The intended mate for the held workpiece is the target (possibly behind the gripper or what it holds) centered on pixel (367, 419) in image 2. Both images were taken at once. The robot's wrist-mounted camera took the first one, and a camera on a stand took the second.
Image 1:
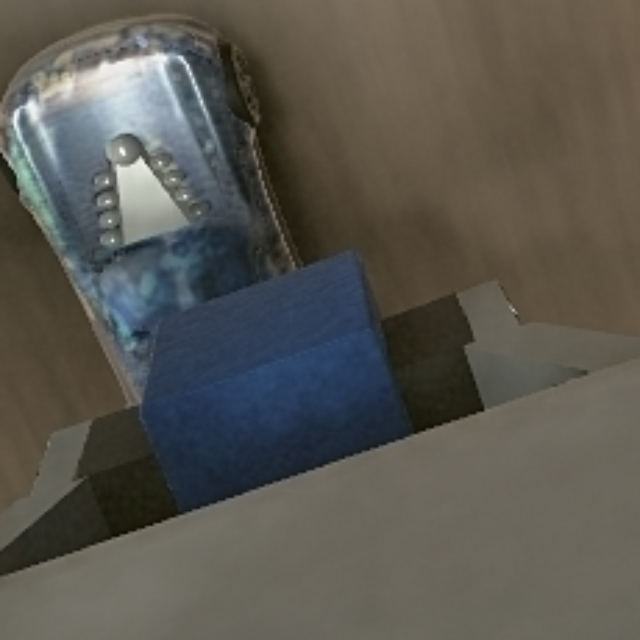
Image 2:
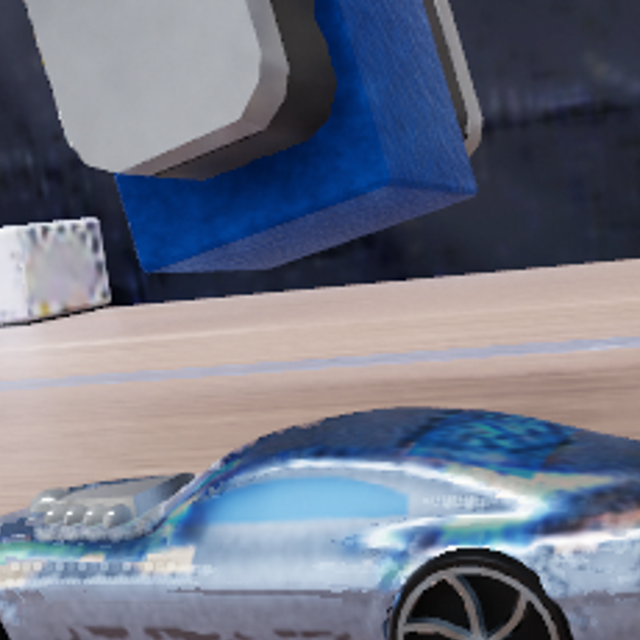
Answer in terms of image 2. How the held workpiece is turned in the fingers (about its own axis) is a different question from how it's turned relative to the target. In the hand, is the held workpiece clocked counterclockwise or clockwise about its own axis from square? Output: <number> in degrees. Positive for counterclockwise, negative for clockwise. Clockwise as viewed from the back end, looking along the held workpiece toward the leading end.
+1
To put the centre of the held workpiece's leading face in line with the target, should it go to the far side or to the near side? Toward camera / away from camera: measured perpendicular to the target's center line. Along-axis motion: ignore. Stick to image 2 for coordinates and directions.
near side
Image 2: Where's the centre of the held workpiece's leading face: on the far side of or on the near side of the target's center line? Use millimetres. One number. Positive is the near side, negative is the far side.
-16
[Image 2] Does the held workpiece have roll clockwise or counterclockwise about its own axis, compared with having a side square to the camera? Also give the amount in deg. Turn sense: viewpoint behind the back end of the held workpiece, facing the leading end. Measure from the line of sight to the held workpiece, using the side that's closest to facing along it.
clockwise, 23°
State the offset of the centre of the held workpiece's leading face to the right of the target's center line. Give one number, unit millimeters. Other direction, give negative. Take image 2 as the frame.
-2
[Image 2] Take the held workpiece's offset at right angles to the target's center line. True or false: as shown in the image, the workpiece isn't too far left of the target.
False
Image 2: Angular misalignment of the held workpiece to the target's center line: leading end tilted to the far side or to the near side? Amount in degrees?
near side, 9°
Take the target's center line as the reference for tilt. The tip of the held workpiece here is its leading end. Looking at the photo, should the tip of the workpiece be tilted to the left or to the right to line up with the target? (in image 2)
To the left.
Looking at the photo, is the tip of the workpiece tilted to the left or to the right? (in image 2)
To the right.
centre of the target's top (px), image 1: (211, 384)
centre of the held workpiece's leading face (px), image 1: (292, 375)
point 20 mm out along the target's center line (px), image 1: (205, 488)
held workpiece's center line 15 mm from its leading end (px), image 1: (295, 433)
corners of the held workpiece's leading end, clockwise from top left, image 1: (156, 318), (356, 246), (425, 431), (230, 501)
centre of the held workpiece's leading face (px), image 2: (320, 233)
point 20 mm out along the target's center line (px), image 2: (338, 177)
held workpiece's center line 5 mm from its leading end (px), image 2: (305, 182)
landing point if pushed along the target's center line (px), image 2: (339, 394)
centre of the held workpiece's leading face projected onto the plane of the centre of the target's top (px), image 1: (290, 302)
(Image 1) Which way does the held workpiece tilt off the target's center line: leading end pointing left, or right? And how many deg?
0°
